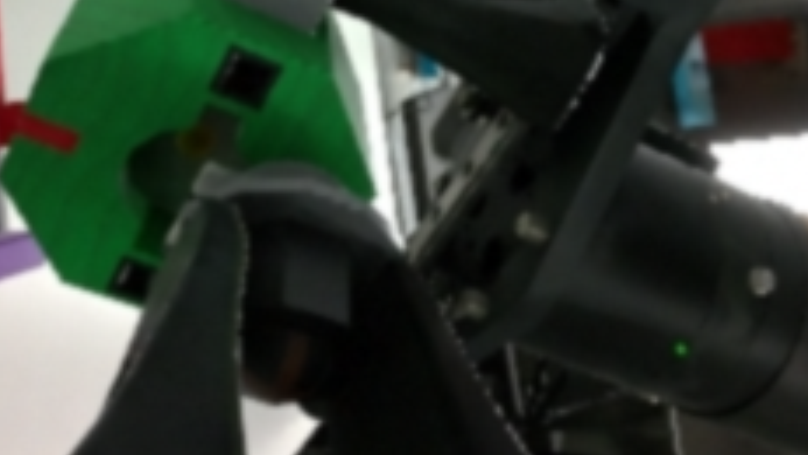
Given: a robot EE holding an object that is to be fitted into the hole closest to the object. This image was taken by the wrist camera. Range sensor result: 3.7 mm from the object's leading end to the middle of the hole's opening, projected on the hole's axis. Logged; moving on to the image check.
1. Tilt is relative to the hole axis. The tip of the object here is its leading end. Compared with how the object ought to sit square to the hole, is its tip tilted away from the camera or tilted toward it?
Toward it

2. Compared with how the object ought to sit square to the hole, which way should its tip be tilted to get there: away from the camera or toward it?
Away from the camera

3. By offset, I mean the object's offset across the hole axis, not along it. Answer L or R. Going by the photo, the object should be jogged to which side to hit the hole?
L

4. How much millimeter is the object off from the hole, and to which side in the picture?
18.7 mm to the right
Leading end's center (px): [289, 200]
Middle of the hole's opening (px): [188, 186]
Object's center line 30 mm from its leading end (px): [278, 347]
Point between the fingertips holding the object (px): [284, 273]
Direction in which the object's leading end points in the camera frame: [0.05, -0.61, 0.79]
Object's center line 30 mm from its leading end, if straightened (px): [289, 325]
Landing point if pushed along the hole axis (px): [289, 187]
